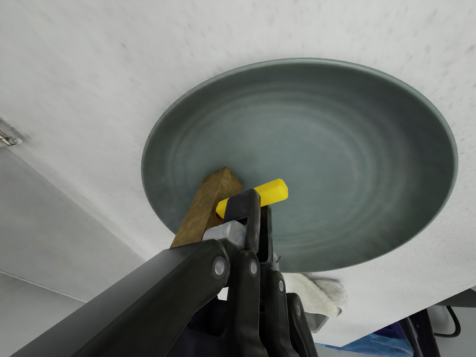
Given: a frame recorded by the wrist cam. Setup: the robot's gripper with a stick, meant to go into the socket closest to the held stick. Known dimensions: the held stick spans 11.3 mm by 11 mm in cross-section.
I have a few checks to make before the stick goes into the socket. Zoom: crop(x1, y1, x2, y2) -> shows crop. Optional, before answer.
crop(170, 160, 270, 260)
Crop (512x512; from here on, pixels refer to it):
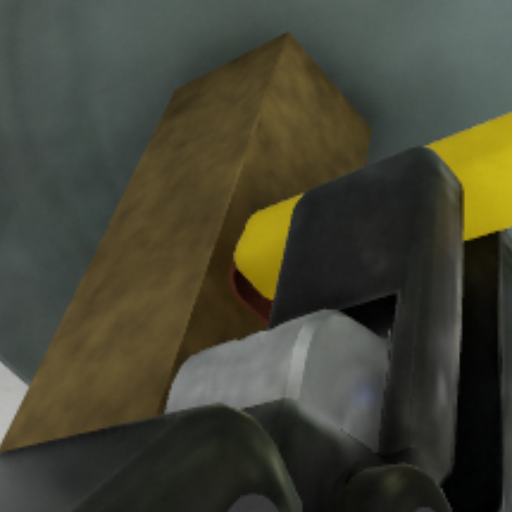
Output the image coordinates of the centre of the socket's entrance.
(263, 276)
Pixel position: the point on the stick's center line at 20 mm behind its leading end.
(365, 221)
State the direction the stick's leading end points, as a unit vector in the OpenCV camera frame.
[-0.80, 0.36, 0.48]
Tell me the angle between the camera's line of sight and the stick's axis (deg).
51
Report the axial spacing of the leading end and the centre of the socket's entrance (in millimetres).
2.8
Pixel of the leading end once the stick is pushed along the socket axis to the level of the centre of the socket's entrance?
(242, 264)
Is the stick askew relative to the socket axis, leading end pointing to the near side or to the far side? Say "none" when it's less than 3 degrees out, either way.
none
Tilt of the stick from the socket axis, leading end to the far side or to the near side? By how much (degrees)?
1 degree to the far side
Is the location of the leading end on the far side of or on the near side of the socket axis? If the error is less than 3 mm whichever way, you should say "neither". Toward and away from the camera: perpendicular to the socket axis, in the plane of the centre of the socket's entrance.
Near side
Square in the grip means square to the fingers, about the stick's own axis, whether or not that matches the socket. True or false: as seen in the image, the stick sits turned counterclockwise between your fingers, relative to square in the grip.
False
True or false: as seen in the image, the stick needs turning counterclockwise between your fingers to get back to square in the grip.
True
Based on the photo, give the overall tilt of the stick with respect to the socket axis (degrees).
1
